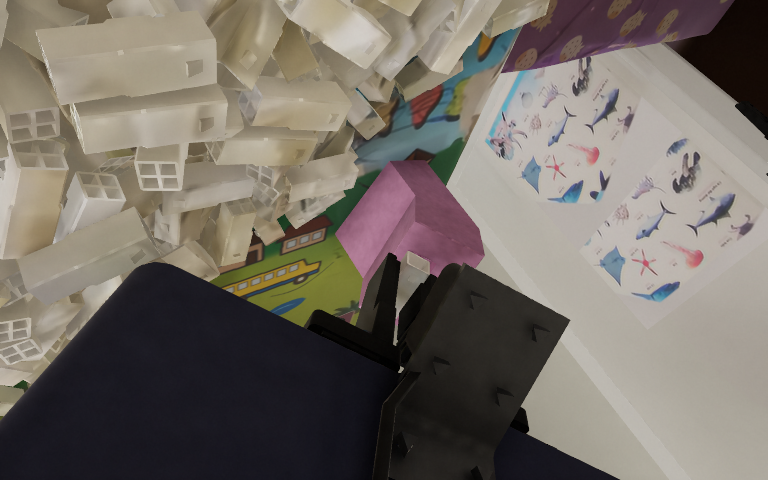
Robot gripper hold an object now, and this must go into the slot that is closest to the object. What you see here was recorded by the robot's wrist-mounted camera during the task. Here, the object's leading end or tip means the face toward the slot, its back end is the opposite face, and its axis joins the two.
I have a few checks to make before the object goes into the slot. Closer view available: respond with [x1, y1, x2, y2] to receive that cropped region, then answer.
[290, 120, 530, 360]
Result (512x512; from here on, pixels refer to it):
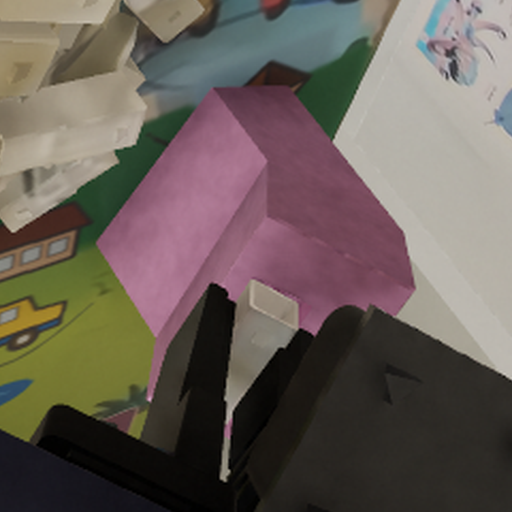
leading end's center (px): (237, 343)
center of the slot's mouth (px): (246, 346)
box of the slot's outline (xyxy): [181, 276, 313, 411]
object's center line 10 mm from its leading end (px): (235, 374)
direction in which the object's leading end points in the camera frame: [0.07, -0.47, 0.88]
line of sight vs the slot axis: 33 degrees
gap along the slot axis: 21 mm
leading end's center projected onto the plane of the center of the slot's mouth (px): (240, 285)
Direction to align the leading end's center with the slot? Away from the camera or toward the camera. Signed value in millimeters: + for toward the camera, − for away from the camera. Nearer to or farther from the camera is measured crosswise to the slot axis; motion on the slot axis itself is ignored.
-14
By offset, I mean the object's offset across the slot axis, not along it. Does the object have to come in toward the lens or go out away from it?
out
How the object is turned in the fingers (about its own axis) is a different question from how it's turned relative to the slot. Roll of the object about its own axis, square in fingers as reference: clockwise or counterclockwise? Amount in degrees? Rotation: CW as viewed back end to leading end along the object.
0 degrees
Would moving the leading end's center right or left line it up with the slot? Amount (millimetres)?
right, 2 mm
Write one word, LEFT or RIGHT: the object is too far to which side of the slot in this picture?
LEFT
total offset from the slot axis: 14 mm
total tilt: 1 degree
